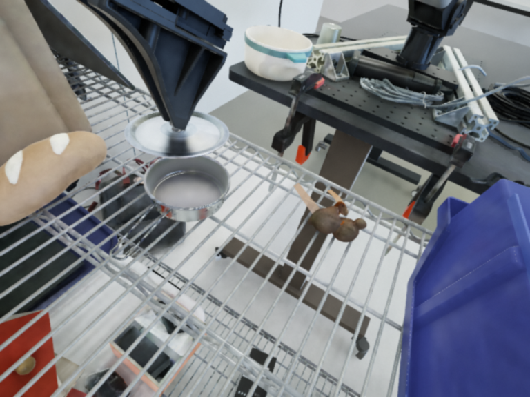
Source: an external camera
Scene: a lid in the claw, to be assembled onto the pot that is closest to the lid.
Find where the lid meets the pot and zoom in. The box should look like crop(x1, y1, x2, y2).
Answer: crop(70, 80, 270, 280)
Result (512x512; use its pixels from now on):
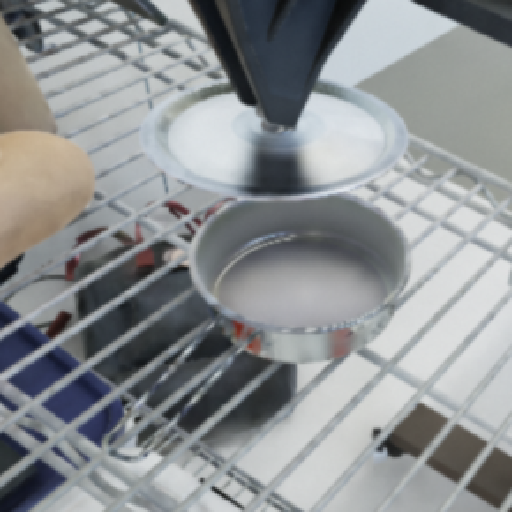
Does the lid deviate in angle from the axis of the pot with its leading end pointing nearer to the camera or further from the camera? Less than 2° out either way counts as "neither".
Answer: Nearer
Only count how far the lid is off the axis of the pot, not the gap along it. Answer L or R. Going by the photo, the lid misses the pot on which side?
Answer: L
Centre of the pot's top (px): (304, 251)
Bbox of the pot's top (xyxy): [188, 184, 412, 331]
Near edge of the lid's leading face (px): (280, 196)
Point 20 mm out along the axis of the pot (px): (303, 217)
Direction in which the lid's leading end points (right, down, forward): [-0.13, 0.76, 0.64]
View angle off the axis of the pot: 48°
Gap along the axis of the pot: 0.063 m
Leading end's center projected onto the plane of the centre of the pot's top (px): (285, 256)
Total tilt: 6°
